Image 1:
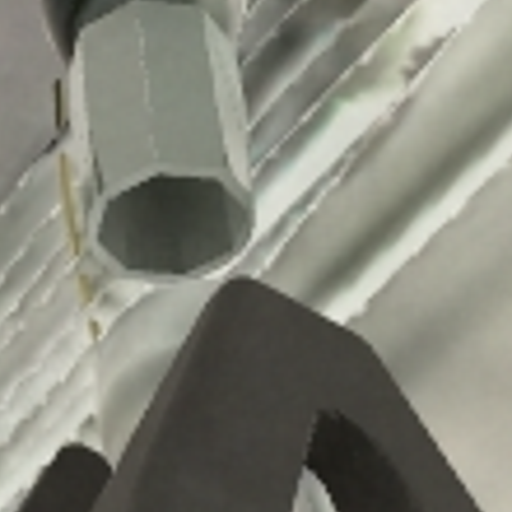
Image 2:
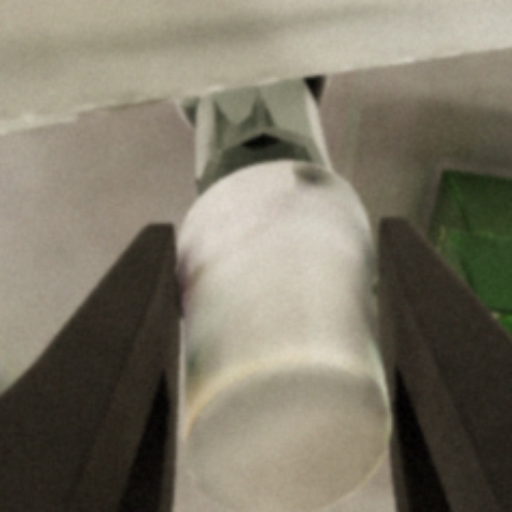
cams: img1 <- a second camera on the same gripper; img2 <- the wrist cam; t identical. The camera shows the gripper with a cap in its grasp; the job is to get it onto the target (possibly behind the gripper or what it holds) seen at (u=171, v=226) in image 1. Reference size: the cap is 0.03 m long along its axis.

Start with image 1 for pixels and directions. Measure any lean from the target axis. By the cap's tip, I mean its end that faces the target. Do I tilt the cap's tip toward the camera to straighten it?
Yes.
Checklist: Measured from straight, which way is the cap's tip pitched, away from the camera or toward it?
The tip is pitched 2° away from the camera.
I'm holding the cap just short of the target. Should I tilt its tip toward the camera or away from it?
Toward the camera.
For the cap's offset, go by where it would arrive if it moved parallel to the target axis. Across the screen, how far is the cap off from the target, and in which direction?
1.5 mm to the right
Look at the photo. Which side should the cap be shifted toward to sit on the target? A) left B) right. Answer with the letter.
A
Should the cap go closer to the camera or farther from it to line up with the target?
Closer
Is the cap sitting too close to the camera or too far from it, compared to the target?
Too far
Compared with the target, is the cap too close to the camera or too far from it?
Too far
